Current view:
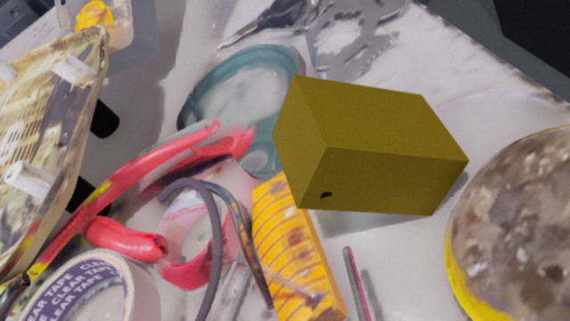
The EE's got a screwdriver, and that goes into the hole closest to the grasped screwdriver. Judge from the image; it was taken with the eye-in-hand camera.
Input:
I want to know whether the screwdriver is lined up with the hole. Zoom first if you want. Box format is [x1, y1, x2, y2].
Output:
[250, 121, 450, 321]
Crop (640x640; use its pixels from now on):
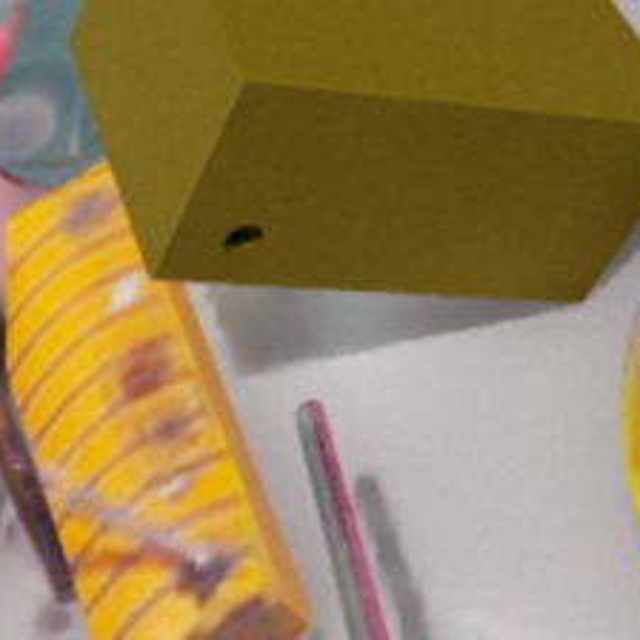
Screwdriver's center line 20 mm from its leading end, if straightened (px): [363, 547]
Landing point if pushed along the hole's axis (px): [253, 278]
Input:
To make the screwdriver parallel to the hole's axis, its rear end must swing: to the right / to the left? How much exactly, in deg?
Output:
Right, 3°
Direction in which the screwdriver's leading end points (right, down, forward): [-0.09, -0.47, 0.88]
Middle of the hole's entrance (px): [243, 239]
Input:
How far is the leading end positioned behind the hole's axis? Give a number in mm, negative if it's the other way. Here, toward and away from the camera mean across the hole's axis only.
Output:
8.0
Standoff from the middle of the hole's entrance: 22.6 mm
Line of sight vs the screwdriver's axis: 39°
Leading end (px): [308, 411]
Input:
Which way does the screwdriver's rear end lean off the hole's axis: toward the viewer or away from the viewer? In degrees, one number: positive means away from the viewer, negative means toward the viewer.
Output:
-16
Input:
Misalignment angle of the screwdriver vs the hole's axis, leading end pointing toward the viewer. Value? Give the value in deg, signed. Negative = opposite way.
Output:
-16
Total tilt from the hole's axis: 17°
